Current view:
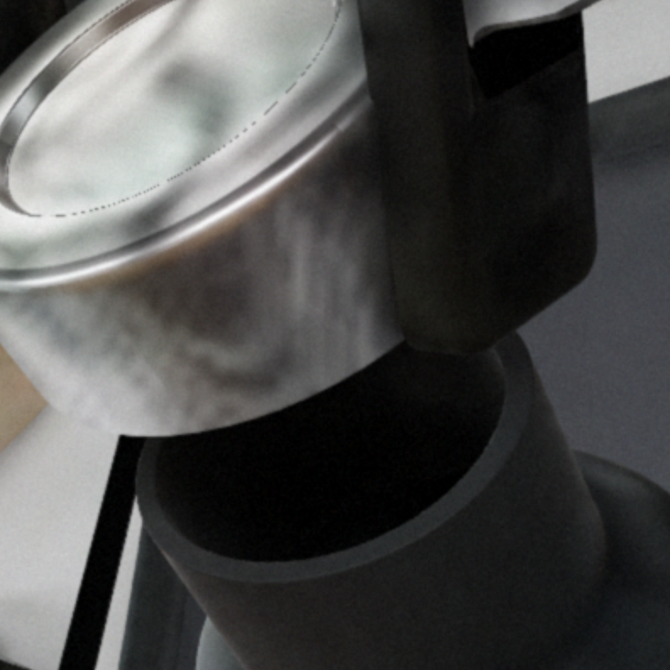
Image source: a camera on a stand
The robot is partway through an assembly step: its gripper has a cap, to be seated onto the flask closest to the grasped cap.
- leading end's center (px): (250, 242)
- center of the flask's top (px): (316, 424)
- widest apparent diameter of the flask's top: 422 px
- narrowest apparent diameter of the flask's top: 260 px
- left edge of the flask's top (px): (136, 513)
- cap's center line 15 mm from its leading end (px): (188, 140)
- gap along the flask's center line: 28.1 mm
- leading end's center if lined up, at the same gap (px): (221, 255)
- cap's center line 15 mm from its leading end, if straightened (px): (192, 135)
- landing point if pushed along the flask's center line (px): (343, 414)
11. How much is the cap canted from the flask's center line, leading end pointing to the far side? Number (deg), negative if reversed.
2
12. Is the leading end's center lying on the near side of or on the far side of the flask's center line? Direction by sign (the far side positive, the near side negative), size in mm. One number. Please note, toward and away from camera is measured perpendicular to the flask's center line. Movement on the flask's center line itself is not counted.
-0.5
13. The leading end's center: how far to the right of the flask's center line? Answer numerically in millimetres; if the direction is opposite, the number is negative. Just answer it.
3.3
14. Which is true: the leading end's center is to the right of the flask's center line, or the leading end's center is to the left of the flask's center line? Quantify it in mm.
3.3 mm right
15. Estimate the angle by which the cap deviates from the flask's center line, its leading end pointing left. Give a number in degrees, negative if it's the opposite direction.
-2
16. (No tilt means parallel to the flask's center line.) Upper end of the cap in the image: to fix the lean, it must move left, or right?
right
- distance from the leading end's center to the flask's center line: 3.3 mm
